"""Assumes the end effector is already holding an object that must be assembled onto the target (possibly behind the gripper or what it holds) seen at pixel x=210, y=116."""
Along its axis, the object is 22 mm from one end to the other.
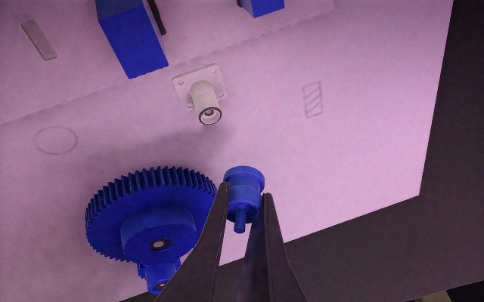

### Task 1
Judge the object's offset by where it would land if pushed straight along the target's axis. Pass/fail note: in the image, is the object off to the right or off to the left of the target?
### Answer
Off to the right
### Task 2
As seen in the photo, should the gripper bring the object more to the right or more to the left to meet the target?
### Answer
It should bring it more to the left.
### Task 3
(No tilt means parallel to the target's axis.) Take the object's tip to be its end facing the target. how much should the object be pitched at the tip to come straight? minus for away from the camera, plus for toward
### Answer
+7°
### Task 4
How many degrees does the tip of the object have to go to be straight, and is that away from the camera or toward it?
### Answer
7°, toward the camera
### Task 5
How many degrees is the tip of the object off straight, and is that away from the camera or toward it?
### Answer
7°, away from the camera
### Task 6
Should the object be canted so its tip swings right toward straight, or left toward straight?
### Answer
Left
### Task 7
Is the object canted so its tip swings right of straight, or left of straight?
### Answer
Right
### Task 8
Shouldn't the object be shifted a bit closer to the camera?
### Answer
Yes
